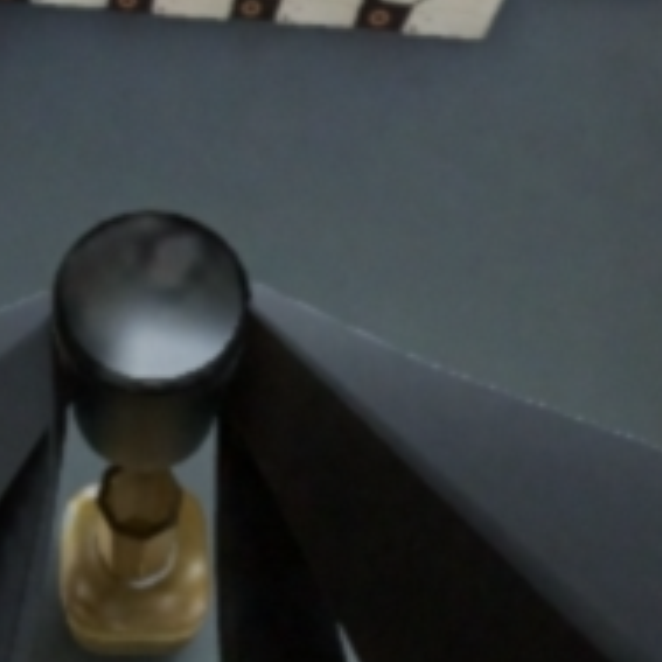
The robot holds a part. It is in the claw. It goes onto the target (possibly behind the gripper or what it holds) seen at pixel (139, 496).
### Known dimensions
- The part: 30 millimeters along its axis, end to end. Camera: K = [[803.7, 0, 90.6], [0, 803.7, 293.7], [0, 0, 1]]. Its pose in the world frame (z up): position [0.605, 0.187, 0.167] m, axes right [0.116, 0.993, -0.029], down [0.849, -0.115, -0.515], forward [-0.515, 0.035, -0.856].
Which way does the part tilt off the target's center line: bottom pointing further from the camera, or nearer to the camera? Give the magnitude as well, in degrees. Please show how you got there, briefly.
Bottom at [144, 402]
20 mm back along its center line: [148, 338]
If it were straight, that would be at [150, 313]
The difference has a component of 24.4 px nearer to the camera
At about 9.89 px/mm, that's 24.4 / 9.89 = 2.5 mm
Its top leans asin(2.5 / 20) = 7° that way, so its bottom points further from the camera
Final answer: 7 degrees further
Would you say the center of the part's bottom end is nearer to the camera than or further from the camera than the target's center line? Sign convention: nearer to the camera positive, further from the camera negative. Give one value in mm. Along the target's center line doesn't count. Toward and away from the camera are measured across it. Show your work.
Bottom at [144, 402], target at [139, 496]
Gap along the axis ≈ 23.9 mm
Pushed straight on, it lands at [139, 472]
Its miss has a component of 23.8 px further from the camera
Scale that way ≈ 7.24 px/mm
Offset = 23.8 / 7.24 = 3.3 mm
Final answer: -3.3
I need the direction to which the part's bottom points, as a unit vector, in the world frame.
[-0.12, 0.03, -0.99]
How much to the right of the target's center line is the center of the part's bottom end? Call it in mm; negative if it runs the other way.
-0.3
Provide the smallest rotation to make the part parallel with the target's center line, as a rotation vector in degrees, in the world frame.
[-1, -7, 0]
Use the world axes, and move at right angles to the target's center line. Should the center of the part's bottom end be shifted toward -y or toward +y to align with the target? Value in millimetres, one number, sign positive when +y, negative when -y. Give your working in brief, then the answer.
Move to the right ≈ 0.3 mm, along [0.22, 0.98, 0.00]
Move further from the camera ≈ -3.3 mm, along [-0.98, 0.22, 0.00]
y: 0.3 × 0.98 + -3.3 × 0.22 = -0.4 mm
Final answer: -0.4
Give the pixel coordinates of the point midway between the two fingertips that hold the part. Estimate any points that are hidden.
[144, 347]
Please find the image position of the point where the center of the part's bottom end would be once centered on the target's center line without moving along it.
[144, 430]
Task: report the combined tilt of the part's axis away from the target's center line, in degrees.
7
